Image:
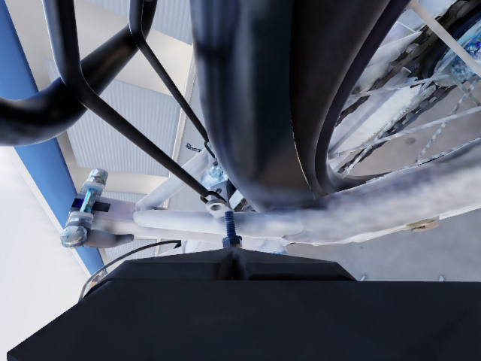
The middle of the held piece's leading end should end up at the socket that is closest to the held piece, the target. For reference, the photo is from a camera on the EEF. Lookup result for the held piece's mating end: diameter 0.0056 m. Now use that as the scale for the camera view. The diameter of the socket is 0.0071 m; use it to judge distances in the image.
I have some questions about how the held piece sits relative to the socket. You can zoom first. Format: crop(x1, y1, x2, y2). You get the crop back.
crop(160, 190, 260, 290)
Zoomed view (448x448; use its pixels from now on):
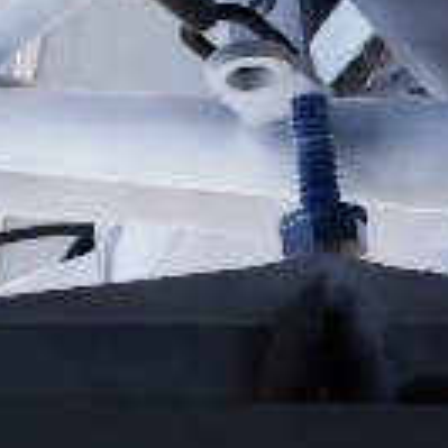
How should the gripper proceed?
Shift the held piece 7.8 mm left and 4.5 mm closer to the camera. Then push it straight in.
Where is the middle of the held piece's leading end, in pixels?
(309, 101)
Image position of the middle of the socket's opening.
(251, 78)
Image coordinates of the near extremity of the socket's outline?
(249, 65)
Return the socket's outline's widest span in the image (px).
52
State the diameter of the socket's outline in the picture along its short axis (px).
25
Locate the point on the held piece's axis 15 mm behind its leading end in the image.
(320, 203)
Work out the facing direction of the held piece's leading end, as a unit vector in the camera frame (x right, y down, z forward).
[-0.14, -0.79, 0.60]
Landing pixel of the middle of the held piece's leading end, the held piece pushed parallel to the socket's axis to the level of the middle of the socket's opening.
(307, 87)
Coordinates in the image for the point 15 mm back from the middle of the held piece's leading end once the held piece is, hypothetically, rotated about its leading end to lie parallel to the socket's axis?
(320, 203)
